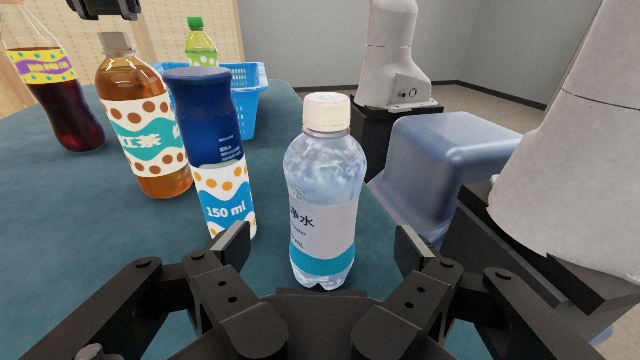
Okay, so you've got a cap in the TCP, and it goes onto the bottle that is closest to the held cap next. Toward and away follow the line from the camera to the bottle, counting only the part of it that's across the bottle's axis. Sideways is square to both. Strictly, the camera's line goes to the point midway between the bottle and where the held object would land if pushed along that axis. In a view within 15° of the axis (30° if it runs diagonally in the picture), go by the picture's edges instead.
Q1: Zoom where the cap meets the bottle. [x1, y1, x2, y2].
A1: [50, 0, 150, 100]
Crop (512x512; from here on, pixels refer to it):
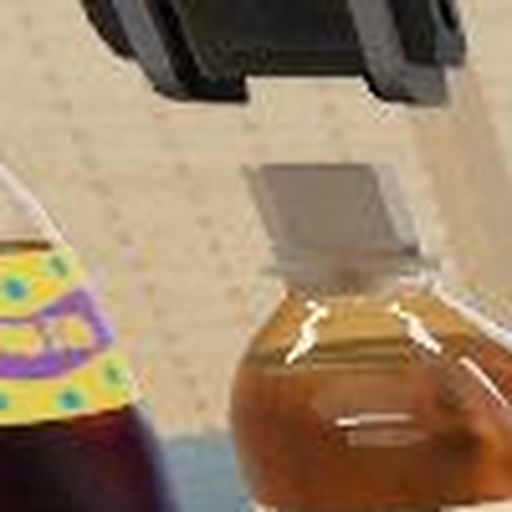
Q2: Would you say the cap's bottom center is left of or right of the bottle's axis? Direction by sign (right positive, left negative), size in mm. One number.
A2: 2.6
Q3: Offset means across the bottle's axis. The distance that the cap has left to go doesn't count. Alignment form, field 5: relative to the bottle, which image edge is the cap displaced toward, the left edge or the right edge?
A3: Right edge
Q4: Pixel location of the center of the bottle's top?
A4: (317, 164)
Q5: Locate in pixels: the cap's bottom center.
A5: (300, 76)
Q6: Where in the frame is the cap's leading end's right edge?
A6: (393, 75)
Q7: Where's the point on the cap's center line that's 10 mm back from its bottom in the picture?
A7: (275, 12)
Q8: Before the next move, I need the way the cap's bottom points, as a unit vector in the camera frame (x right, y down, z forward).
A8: [-0.01, 0.82, 0.57]
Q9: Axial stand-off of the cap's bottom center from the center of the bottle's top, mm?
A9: 14.6 mm
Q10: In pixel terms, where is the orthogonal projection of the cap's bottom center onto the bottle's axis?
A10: (284, 75)
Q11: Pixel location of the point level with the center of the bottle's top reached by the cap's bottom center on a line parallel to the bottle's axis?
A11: (333, 164)
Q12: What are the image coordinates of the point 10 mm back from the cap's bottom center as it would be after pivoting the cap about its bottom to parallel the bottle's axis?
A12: (277, 12)
